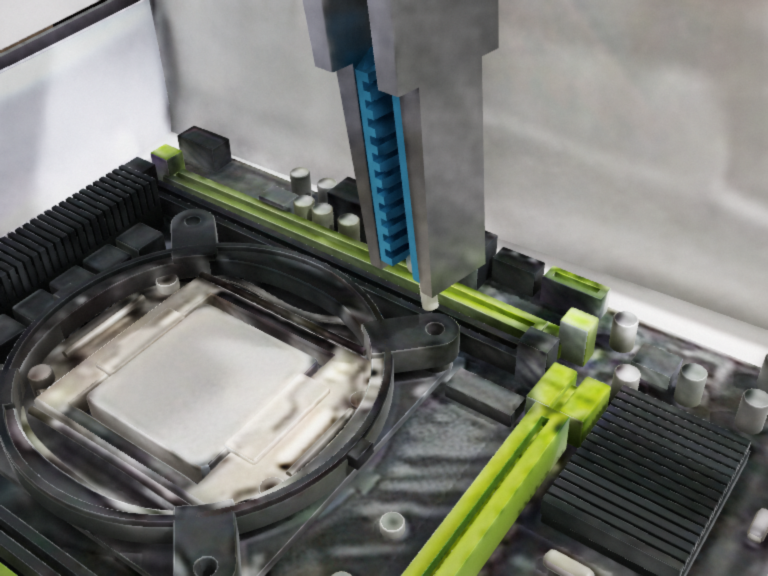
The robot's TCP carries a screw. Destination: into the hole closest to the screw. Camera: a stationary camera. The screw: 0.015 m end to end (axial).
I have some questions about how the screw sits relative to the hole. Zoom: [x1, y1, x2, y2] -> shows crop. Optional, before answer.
[380, 280, 480, 380]
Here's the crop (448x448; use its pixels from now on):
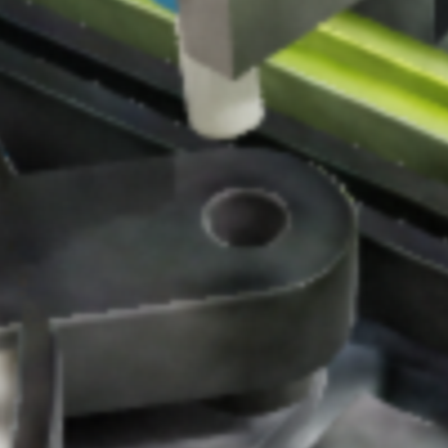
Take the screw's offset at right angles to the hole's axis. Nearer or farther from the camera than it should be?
farther
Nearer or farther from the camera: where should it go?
nearer
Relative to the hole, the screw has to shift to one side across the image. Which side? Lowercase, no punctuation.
right
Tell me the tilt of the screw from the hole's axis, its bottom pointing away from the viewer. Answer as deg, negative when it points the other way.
-3
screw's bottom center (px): [225, 120]
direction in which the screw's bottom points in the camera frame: [0.13, 0.80, 0.59]
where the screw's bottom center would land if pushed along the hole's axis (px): [224, 202]
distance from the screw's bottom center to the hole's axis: 2 mm
